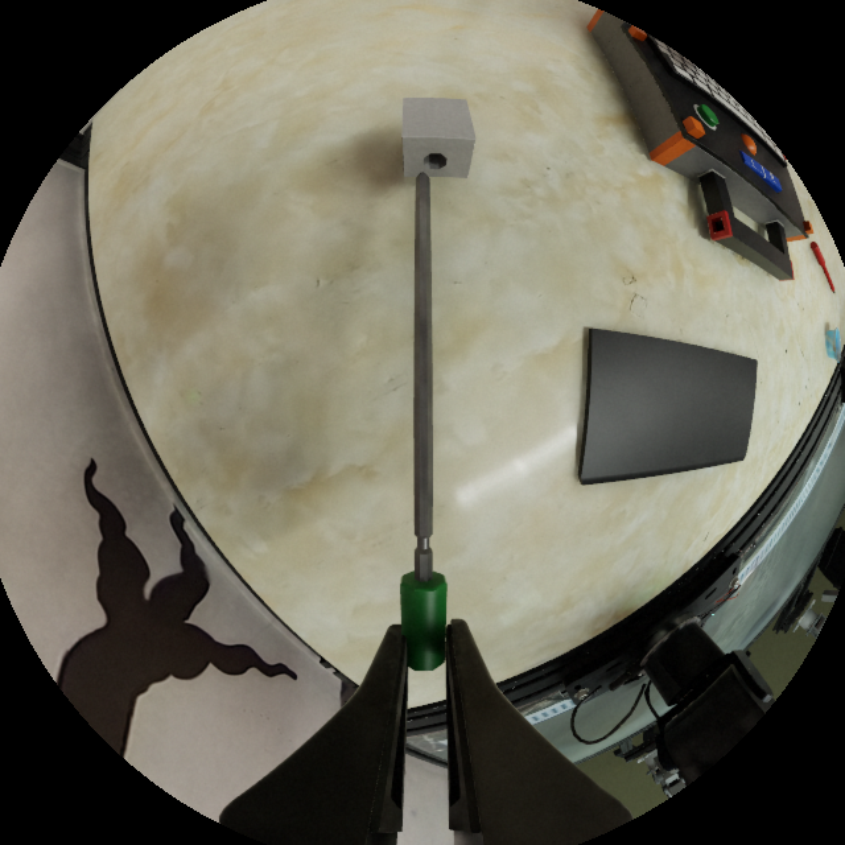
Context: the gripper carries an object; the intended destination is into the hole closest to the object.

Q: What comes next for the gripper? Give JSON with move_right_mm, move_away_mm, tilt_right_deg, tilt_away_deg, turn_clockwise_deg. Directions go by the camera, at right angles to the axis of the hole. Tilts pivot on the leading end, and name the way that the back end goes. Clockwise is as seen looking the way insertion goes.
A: {"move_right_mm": 4.8, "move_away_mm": -1.3, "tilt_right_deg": 1, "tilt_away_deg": 1, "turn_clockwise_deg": 0}
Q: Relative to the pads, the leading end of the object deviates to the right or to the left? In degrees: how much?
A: 0.8° left
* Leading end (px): (422, 173)
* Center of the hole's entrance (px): (435, 161)
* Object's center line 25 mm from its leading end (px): (422, 221)
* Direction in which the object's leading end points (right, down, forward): [0.00, -1.00, 0.05]
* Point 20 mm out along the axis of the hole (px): (437, 196)
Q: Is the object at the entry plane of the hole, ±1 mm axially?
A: No
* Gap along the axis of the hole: 5.7 mm
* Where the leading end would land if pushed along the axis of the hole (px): (422, 164)
